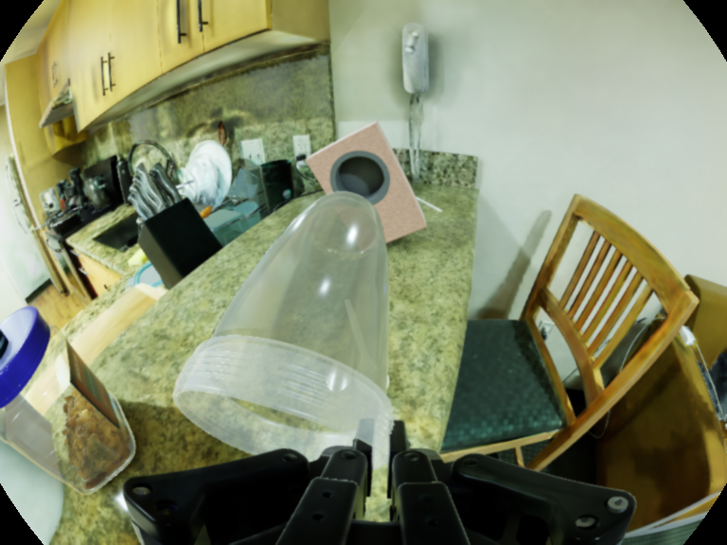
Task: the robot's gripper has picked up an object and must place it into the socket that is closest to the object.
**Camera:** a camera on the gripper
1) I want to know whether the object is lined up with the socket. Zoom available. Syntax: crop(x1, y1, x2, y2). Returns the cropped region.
crop(70, 60, 500, 490)
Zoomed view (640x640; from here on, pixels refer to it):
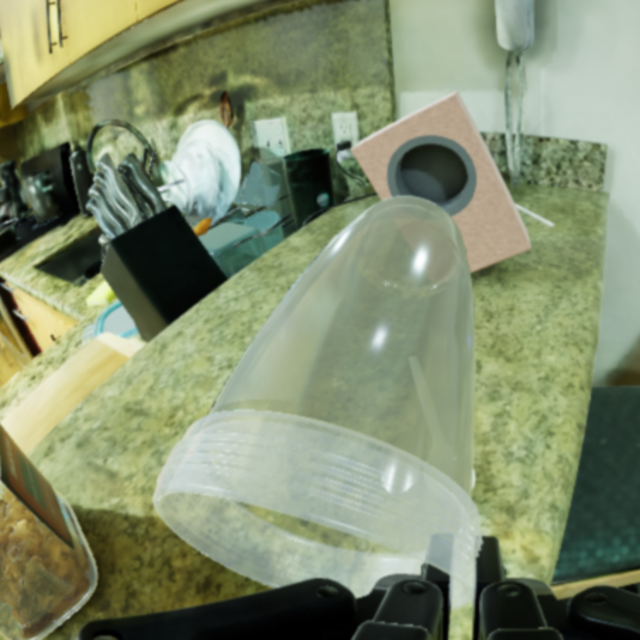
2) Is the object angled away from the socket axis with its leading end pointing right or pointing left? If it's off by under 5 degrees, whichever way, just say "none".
none
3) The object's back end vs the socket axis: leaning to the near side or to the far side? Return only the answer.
far side
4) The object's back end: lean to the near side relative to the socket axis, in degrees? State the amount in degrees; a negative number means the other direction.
-5
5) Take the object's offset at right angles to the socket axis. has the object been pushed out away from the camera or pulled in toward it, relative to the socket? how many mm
pulled in toward the camera, 25.4 mm
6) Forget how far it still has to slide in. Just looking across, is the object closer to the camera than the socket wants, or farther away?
closer
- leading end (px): (409, 244)
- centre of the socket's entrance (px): (431, 178)
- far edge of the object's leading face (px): (395, 284)
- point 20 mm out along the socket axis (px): (429, 184)
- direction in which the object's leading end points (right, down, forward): [0.12, -0.63, 0.77]
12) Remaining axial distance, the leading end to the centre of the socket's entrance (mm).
Hard to tell from this far: probably 204 to 252 mm. A closer look would settle it.
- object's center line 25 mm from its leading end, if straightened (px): (402, 263)
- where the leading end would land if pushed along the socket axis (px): (439, 158)
